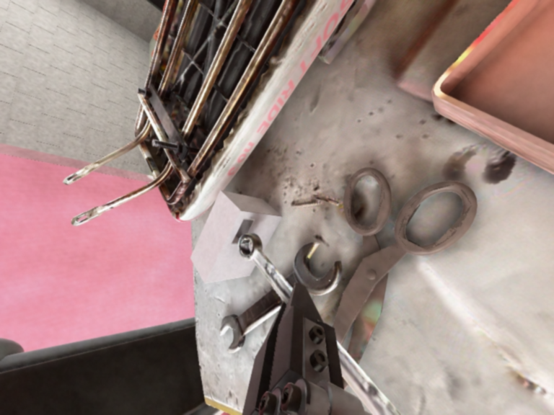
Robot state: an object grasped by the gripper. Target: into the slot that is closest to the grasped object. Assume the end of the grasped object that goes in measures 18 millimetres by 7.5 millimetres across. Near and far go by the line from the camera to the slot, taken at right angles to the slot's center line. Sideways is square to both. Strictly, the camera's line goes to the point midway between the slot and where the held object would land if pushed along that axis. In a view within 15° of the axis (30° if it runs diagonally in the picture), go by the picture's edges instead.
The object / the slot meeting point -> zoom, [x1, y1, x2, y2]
[190, 190, 310, 310]
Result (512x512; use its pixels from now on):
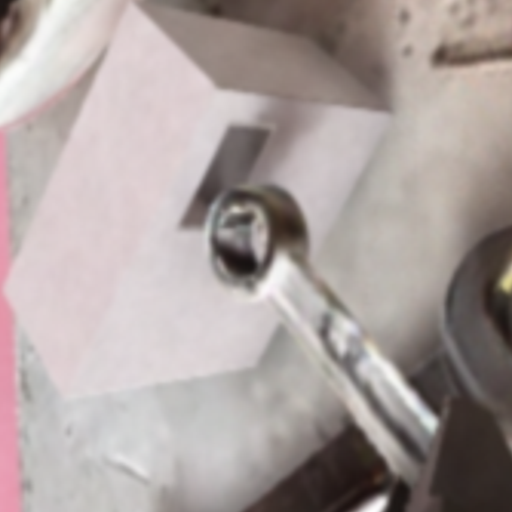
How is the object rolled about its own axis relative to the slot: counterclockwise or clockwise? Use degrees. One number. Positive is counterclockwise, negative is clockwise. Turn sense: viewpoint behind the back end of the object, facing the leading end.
6
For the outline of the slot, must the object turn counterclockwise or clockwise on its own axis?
clockwise
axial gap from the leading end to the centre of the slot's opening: 4.2 mm
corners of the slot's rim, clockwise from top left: [229, 124], [273, 129], [223, 226], [178, 226]
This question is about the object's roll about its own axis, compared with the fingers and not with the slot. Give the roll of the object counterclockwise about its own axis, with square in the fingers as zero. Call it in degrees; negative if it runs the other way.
6
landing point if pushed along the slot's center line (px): [215, 191]
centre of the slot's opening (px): [226, 177]
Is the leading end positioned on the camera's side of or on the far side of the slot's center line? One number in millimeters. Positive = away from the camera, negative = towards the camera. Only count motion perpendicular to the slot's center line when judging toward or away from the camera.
0.7
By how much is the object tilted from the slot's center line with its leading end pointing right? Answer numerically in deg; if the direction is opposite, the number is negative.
1
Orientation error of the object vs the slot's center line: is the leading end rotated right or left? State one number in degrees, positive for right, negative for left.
1
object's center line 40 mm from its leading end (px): [373, 383]
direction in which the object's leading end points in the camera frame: [-0.61, -0.54, 0.58]
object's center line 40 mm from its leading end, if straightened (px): [375, 375]
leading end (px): [227, 205]
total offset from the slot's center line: 3.0 mm
